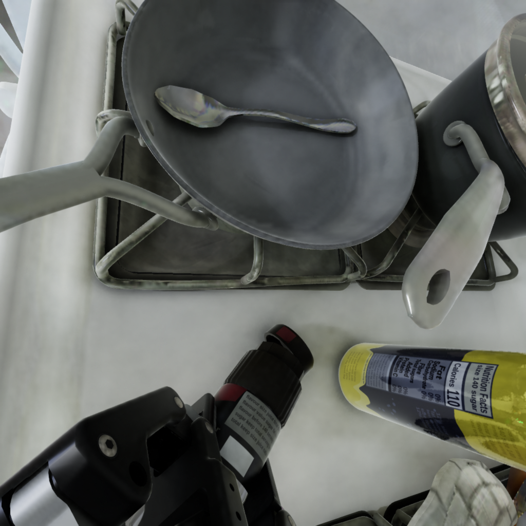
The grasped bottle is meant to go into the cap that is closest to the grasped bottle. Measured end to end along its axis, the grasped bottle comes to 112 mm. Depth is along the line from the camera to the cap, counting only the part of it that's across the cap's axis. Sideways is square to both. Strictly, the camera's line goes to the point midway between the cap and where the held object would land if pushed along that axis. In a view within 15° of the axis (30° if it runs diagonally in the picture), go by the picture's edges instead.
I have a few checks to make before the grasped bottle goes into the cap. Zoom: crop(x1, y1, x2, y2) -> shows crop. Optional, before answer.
crop(170, 310, 360, 500)
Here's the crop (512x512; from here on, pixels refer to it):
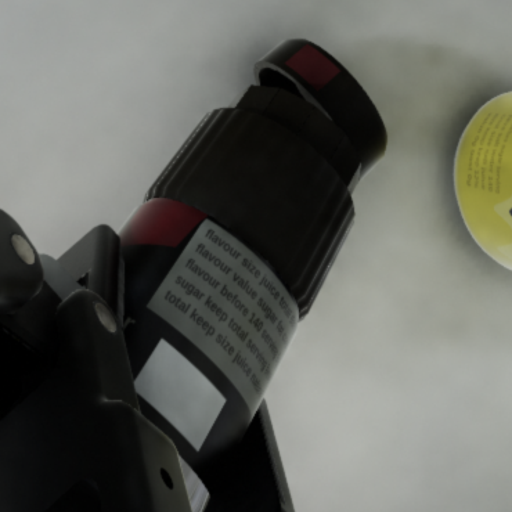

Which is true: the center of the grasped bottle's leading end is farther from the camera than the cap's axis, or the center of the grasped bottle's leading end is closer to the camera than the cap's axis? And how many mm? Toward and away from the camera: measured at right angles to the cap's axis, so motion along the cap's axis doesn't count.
Closer, 19.7 mm

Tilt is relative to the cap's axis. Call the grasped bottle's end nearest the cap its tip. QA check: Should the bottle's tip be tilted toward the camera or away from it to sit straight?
The tip should be tilted 12.8° toward the camera.

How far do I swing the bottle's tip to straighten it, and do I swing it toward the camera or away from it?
12.8°, toward the camera

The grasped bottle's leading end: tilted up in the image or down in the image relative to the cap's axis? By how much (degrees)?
Up, 13.4°

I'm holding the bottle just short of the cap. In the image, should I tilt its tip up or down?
Down

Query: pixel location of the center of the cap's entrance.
(304, 122)

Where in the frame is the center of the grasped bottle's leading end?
(296, 137)

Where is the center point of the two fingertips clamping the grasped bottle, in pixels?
(145, 339)

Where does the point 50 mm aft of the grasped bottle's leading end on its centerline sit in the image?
(177, 326)

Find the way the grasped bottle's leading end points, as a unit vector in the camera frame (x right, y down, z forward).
[0.52, -0.55, 0.65]

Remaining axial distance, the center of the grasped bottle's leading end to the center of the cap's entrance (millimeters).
9.9 mm

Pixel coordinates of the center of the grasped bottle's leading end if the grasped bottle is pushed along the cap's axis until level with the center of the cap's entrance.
(324, 111)

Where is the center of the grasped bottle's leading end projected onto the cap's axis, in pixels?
(277, 146)

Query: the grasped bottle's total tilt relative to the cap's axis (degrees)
18.5°
